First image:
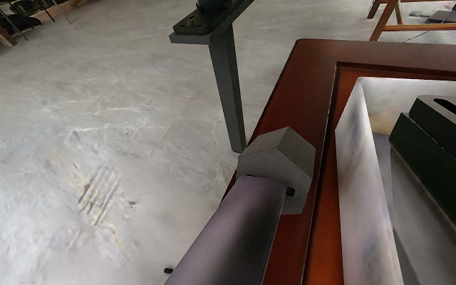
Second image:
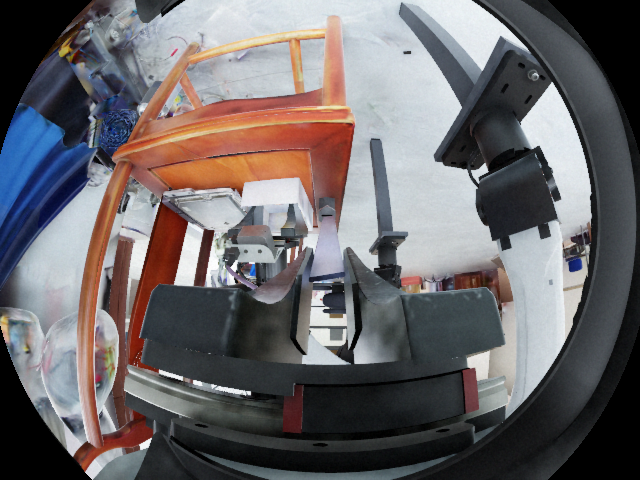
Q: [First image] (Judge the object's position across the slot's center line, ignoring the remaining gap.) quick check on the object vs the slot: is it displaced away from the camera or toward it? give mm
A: toward the camera, 1 mm
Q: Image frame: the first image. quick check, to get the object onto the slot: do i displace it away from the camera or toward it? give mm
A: away from the camera, 1 mm
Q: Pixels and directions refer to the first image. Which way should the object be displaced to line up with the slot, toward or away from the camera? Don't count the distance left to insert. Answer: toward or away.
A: away
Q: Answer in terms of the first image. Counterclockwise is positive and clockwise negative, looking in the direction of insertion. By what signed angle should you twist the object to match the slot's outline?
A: -11°
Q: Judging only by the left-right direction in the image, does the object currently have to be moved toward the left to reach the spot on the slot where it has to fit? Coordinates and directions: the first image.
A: No
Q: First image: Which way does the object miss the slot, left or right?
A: left
